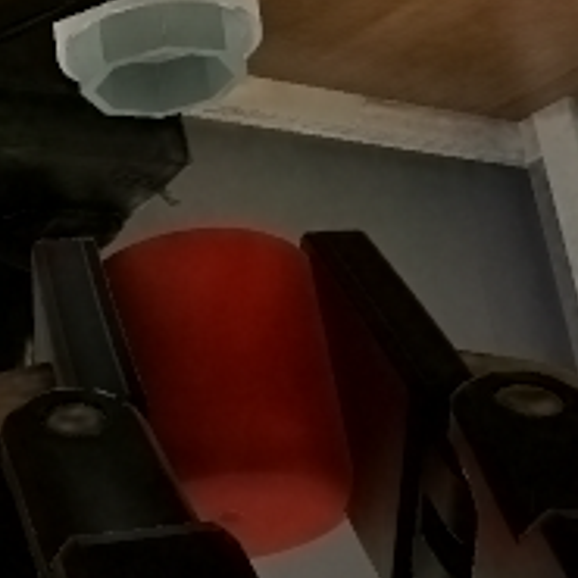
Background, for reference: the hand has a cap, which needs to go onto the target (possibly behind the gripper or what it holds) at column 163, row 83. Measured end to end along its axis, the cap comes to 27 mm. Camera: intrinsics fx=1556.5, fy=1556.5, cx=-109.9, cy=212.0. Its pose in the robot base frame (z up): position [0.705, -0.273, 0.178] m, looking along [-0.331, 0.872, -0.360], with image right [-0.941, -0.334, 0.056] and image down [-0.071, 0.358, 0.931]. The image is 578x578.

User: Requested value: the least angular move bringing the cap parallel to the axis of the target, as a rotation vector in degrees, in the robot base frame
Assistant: [-12, -6, 0]
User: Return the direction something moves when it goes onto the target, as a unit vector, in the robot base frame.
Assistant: [0.00, 0.00, -1.00]
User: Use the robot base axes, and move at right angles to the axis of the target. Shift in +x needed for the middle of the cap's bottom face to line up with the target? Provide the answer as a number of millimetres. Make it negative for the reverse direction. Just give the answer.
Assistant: 1.1
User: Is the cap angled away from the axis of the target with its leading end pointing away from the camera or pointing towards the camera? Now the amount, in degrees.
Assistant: 14 deg away
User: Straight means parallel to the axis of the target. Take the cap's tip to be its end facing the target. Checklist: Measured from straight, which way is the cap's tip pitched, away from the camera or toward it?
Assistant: The tip is pitched 14° away from the camera.
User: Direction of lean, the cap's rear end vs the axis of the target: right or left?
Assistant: Right
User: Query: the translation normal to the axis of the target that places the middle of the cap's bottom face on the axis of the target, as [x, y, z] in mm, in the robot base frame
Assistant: [1.1, -1.3, 0.0]
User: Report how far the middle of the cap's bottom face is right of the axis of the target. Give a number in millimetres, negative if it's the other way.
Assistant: 0.2
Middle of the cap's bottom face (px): (193, 293)
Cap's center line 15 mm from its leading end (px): (213, 415)
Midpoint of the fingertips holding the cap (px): (193, 320)
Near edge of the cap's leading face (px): (184, 227)
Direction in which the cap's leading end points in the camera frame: [-0.03, -0.82, 0.57]
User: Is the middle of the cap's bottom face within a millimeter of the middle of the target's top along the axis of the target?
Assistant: No
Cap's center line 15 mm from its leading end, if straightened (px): (211, 427)
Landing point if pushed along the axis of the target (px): (166, 89)
